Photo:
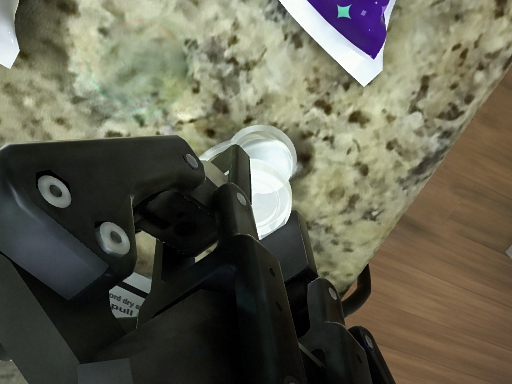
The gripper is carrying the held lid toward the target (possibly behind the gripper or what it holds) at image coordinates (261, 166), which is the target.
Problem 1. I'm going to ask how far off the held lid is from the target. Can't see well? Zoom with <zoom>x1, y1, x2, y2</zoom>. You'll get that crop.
<zoom>180, 110, 330, 260</zoom>
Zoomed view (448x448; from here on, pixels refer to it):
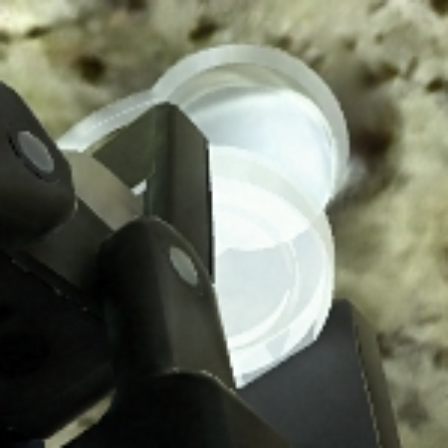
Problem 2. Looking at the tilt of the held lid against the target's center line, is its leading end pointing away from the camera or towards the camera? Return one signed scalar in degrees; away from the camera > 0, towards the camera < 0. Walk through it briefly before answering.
Leading end at [208, 257]
10 mm back along its center line: [205, 299]
If it were straight, that would be at [211, 296]
The difference has a component of 2.7 px away from the camera
At about 7.12 px/mm, that's 2.7 / 7.12 = 0.4 mm
Its tail end leans asin(0.4 / 10) = 2° that way, so its leading end points towards the camera
Answer: -2
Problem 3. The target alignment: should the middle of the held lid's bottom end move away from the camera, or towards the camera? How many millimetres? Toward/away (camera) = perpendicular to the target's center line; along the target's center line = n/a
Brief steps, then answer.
Leading end at [208, 257], target at [244, 170]
Gap along the axis ≈ 22.3 mm
Pushed straight on, it lands at [203, 182]
Its miss has a component of 8.4 px away from the camera
Scale that way ≈ 6.35 px/mm
Offset = 8.4 / 6.35 = 1.3 mm
Answer: towards, 1.3 mm
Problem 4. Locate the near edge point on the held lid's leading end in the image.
[194, 144]
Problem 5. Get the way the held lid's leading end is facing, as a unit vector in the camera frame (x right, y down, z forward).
[0.02, -0.51, 0.86]
